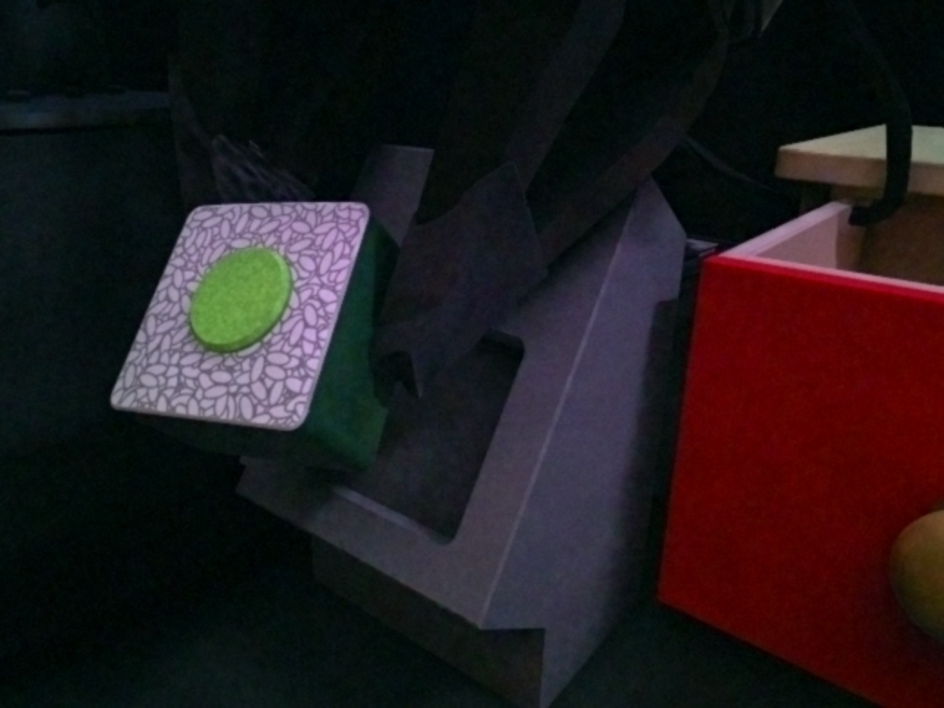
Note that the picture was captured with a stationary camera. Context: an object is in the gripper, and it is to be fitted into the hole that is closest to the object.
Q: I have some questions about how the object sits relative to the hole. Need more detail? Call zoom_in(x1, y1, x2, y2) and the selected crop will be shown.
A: zoom_in(160, 110, 740, 690)
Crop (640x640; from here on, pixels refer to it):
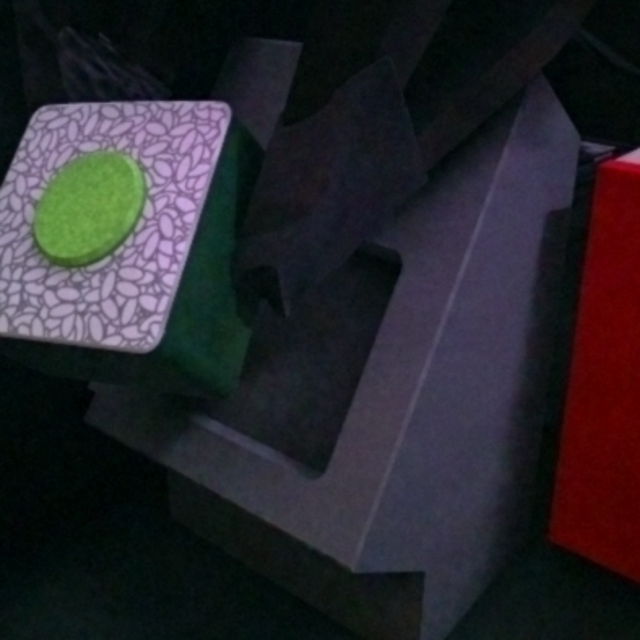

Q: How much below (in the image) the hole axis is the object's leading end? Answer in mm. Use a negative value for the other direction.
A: -1.7

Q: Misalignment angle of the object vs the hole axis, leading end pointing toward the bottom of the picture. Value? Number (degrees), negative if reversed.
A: 10

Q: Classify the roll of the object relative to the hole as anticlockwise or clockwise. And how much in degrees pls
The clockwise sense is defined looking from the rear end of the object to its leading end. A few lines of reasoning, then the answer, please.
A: Across its leading end, its midline runs from (130, 388) to (200, 174)
Matched to the hole, that would run from (108, 381) to (221, 177)
So it's rolled about 14° anticlockwise
Answer: 14° anticlockwise

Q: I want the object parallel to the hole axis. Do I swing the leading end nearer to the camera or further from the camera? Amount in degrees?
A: 6° nearer

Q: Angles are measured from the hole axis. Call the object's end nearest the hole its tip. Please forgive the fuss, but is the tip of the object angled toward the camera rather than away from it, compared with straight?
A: No

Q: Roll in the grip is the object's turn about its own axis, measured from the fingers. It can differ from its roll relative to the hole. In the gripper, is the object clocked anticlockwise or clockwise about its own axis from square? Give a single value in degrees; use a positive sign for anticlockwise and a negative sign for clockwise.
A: 16

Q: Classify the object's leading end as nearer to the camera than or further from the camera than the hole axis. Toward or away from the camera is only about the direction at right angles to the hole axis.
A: further

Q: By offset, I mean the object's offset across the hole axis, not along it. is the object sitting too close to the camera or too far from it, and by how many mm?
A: too far from the camera, 5.4 mm

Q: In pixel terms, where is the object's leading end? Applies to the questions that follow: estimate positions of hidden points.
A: (167, 275)

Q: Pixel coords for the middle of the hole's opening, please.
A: (274, 331)

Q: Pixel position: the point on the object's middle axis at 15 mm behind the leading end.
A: (112, 233)

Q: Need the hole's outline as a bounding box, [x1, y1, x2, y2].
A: [155, 204, 409, 485]

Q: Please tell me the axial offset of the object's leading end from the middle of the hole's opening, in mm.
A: 25.0

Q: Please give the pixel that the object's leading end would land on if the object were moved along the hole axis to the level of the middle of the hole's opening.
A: (256, 314)
